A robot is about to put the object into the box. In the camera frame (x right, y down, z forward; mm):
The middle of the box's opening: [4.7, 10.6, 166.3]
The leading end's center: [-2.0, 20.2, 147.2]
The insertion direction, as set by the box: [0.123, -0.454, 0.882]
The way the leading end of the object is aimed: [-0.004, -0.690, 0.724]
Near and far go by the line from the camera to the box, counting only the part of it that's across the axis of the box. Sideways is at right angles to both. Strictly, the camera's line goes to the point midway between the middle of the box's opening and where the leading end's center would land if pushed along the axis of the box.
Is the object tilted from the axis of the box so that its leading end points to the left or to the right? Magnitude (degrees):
10° left

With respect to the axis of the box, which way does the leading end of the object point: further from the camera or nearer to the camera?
nearer

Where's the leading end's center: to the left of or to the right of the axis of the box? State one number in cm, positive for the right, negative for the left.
-0.40
